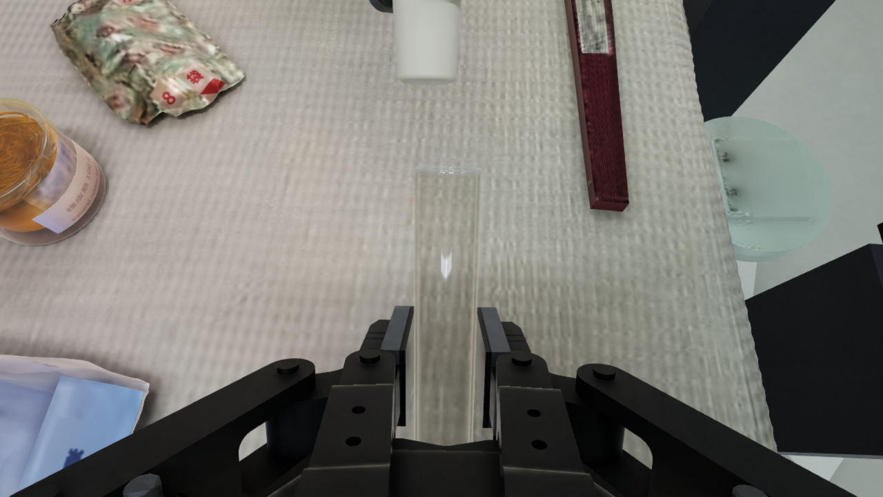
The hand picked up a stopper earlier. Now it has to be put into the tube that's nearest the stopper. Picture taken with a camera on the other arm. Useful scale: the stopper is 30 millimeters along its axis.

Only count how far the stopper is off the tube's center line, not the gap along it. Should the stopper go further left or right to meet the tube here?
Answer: right
